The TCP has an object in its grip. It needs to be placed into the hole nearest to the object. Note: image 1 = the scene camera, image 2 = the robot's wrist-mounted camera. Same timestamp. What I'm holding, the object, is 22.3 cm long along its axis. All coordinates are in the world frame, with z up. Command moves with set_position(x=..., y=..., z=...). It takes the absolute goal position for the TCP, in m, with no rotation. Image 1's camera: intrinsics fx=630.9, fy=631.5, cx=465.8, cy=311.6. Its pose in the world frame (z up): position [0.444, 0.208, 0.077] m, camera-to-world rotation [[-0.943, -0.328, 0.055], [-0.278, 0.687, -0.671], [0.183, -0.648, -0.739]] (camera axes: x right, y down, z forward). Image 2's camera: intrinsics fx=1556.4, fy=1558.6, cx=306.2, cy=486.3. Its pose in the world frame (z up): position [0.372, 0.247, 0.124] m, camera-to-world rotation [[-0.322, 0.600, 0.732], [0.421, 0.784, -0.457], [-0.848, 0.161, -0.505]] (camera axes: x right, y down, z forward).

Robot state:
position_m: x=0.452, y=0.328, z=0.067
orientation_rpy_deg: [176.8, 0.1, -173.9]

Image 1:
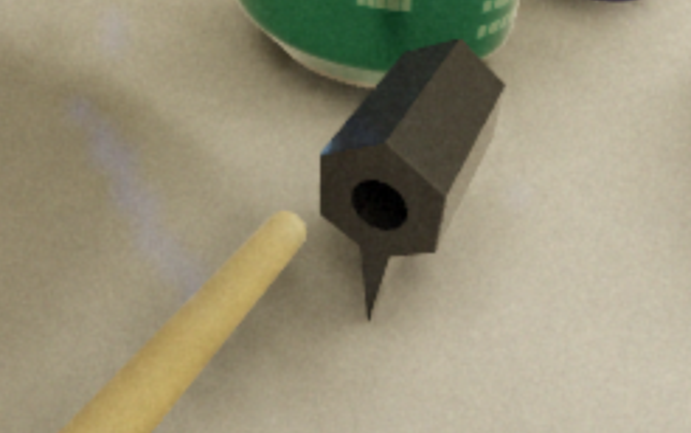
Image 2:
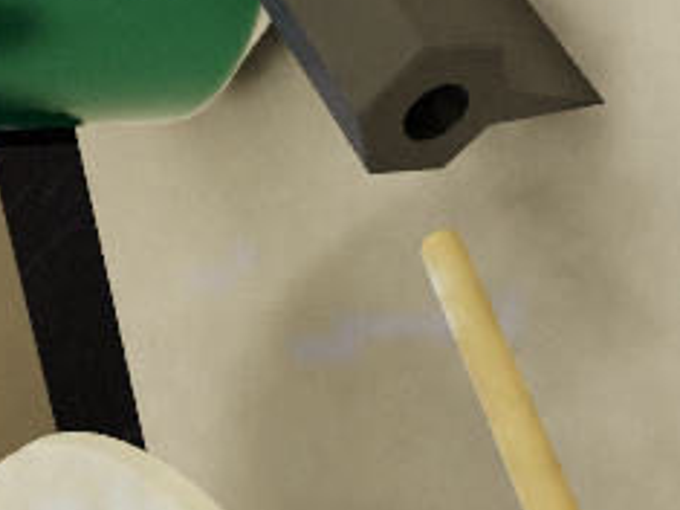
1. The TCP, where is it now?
x=0.452, y=0.328, z=0.067
